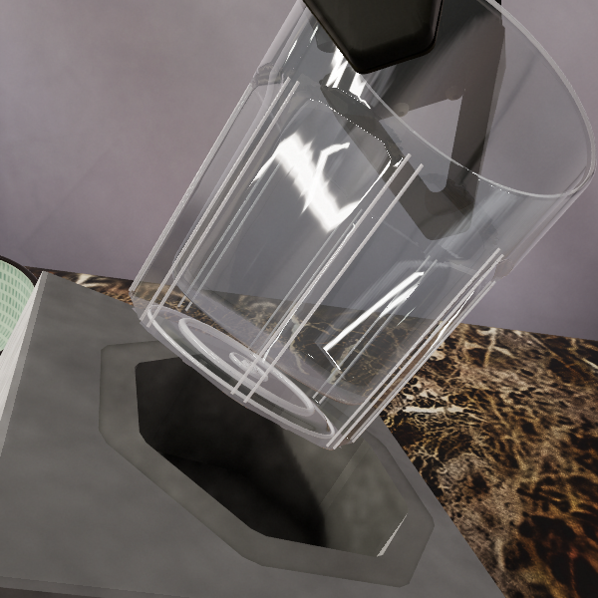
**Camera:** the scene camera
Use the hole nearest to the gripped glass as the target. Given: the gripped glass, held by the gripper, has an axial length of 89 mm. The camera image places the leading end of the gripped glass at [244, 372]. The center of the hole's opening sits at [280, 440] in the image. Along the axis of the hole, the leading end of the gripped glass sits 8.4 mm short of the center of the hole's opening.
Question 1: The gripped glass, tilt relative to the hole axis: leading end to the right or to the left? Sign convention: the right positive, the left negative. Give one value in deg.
-4.4
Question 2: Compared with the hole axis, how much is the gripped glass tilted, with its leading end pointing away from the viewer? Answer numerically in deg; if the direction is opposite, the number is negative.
-11.4
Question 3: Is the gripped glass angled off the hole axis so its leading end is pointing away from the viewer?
No
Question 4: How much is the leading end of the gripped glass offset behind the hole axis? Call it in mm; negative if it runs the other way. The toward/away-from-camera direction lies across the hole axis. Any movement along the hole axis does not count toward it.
+6
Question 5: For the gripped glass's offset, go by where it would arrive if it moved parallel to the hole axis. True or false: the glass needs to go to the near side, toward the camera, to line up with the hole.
True
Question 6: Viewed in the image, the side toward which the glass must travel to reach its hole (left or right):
Right
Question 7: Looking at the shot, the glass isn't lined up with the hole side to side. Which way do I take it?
Right
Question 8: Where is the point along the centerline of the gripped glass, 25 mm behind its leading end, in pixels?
[303, 293]
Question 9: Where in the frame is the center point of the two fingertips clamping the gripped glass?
[428, 171]
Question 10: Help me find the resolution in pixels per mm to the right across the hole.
4.0
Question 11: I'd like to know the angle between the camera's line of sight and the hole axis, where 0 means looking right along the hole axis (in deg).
65.0
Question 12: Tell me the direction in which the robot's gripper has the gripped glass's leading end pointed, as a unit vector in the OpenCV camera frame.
[-0.59, 0.81, -0.01]
